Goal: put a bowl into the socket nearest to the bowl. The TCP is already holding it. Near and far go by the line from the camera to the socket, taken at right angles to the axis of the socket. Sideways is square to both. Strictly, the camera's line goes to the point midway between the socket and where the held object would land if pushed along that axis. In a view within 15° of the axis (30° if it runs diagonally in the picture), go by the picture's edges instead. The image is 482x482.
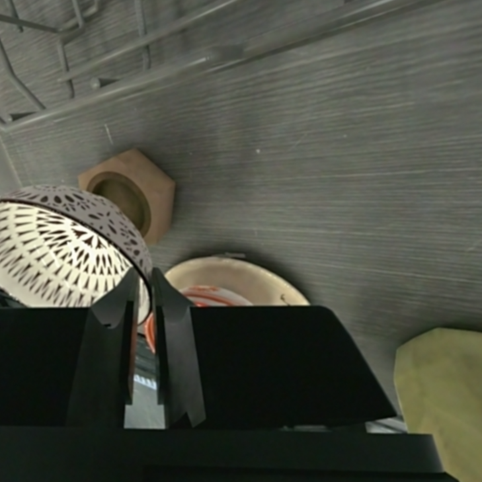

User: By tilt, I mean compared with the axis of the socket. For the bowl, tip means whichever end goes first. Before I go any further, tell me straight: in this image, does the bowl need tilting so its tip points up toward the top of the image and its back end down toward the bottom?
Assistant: No
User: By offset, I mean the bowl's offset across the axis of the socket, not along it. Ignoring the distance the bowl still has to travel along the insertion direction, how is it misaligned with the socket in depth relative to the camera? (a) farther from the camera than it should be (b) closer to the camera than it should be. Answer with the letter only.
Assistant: b
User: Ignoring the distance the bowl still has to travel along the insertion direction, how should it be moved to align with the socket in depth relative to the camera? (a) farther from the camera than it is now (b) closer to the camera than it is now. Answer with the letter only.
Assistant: a
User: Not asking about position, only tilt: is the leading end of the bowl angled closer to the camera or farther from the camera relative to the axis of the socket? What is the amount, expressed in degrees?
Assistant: Farther, 3°
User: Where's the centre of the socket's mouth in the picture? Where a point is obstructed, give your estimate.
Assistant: (116,209)
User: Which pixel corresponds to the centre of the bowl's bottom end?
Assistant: (98,220)
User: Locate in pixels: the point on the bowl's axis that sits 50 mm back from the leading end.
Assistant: (66,269)
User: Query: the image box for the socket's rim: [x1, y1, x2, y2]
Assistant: [91, 178, 144, 237]
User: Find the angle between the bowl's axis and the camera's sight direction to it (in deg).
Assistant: 47°
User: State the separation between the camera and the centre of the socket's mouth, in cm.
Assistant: 20.6 cm
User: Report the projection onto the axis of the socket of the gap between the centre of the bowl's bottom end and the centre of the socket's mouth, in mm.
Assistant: 26.1 mm
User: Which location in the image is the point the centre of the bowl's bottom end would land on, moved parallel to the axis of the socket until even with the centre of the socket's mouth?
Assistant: (117,206)
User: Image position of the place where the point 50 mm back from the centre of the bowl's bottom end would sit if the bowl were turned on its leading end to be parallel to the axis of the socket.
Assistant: (48,255)
